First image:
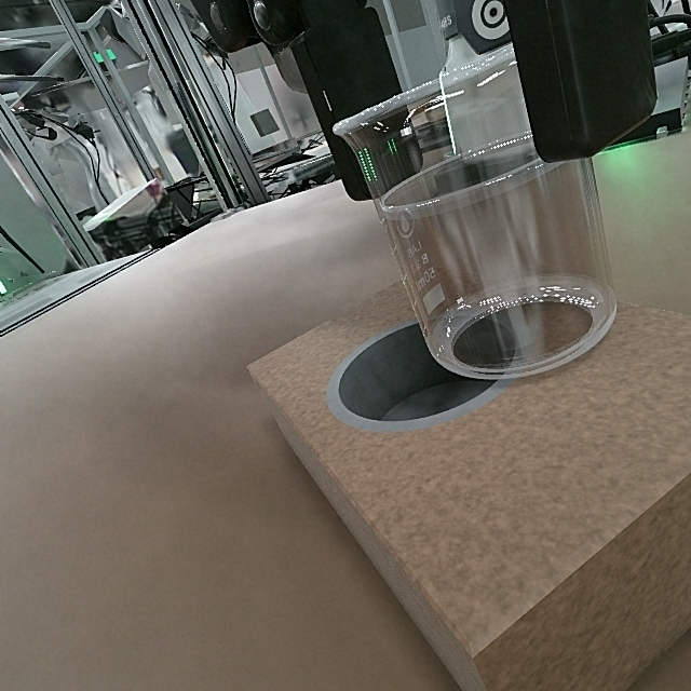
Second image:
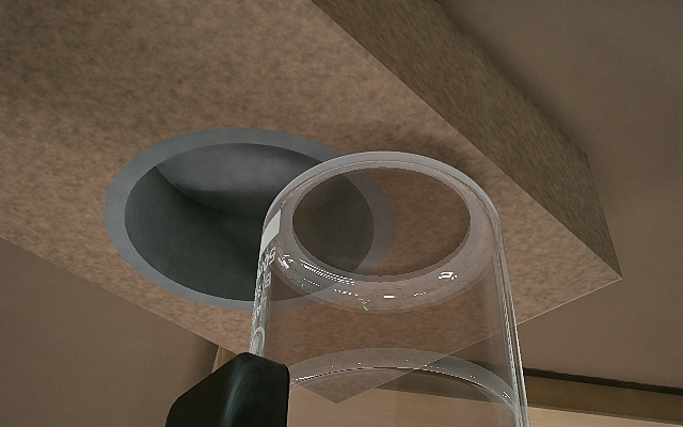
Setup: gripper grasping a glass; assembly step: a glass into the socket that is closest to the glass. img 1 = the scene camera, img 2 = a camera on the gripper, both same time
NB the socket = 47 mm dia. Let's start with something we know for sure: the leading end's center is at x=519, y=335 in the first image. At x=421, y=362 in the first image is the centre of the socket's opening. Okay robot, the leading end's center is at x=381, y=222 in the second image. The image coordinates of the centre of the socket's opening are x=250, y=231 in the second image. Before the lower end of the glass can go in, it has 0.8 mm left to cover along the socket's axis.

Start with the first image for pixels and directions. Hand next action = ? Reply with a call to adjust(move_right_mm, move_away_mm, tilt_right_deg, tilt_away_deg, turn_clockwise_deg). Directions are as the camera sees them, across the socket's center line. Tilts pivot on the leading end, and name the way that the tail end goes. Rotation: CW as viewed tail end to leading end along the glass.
adjust(-24.9, 1.6, 2, -1, 0)
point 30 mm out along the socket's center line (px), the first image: x=384, y=257
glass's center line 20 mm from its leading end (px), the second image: x=382, y=312
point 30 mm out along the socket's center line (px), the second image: x=238, y=372
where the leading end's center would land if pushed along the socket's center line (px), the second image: x=381, y=219
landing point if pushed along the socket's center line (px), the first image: x=519, y=337
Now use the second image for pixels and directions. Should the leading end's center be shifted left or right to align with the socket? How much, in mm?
25 mm left
